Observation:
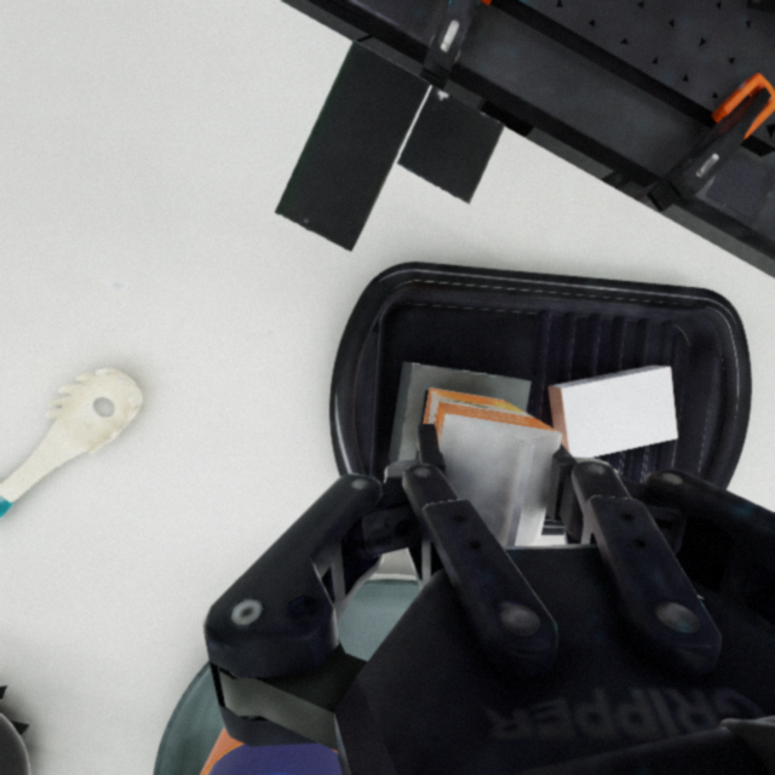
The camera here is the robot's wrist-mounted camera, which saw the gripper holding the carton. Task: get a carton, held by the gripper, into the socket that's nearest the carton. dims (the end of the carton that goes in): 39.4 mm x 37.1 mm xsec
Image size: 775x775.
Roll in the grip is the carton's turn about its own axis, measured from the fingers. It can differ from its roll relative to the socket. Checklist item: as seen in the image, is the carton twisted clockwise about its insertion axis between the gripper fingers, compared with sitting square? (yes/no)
Yes
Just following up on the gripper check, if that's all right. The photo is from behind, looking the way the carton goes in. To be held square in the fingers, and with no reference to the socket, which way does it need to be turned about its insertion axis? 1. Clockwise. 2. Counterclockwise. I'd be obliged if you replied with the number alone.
2
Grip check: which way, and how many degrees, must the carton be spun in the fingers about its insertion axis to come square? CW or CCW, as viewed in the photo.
CCW 11.0°
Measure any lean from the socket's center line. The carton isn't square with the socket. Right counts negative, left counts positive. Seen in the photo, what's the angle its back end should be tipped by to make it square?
-8.1°
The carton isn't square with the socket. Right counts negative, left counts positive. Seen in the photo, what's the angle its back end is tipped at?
8.1°
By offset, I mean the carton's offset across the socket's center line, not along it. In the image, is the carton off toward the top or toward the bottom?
Top
